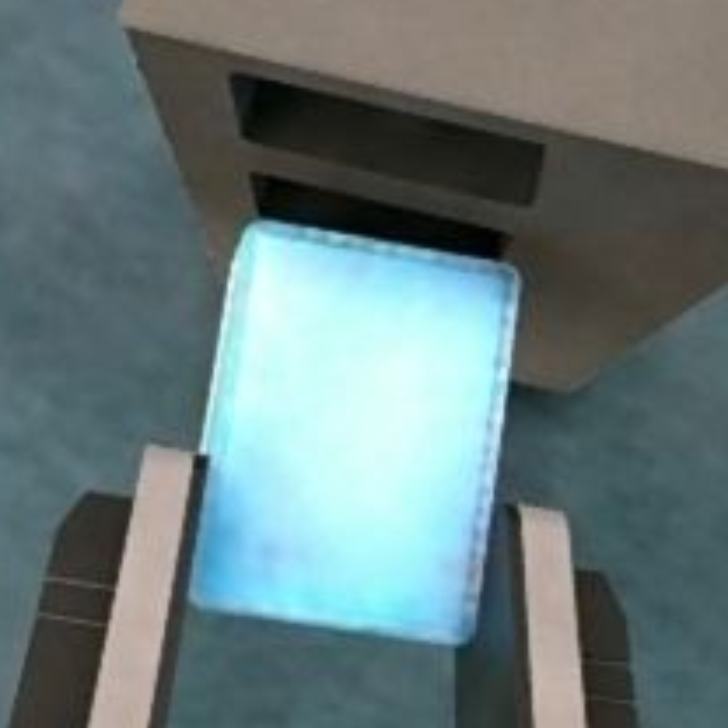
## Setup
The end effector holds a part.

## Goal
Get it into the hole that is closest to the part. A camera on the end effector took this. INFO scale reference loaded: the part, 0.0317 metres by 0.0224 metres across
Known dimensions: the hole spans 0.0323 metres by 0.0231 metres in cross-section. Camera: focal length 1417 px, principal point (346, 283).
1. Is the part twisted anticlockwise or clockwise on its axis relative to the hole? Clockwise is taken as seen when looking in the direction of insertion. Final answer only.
Clockwise
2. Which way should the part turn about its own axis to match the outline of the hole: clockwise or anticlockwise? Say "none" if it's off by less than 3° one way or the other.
Anticlockwise
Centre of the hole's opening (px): (378, 224)
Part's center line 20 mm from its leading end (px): (346, 424)
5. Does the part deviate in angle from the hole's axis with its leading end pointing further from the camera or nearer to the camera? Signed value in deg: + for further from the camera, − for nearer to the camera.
0
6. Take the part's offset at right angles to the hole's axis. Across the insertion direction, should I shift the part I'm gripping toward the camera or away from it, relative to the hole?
I should shift it away from the camera.
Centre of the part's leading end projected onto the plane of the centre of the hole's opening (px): (383, 209)
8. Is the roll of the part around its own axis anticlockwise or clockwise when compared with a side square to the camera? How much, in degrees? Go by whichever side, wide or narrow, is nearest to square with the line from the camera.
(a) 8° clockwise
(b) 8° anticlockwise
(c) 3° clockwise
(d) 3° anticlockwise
a
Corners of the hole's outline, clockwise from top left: (248, 170), (515, 234), (493, 273), (257, 216)
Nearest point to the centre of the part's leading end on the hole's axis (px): (366, 270)
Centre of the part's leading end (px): (371, 257)
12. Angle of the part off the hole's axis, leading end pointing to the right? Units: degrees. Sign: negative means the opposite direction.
-5
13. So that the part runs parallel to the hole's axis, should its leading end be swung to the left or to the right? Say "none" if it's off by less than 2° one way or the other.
Right
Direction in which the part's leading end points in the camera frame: [0.15, -0.97, 0.19]
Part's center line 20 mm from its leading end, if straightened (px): (331, 421)
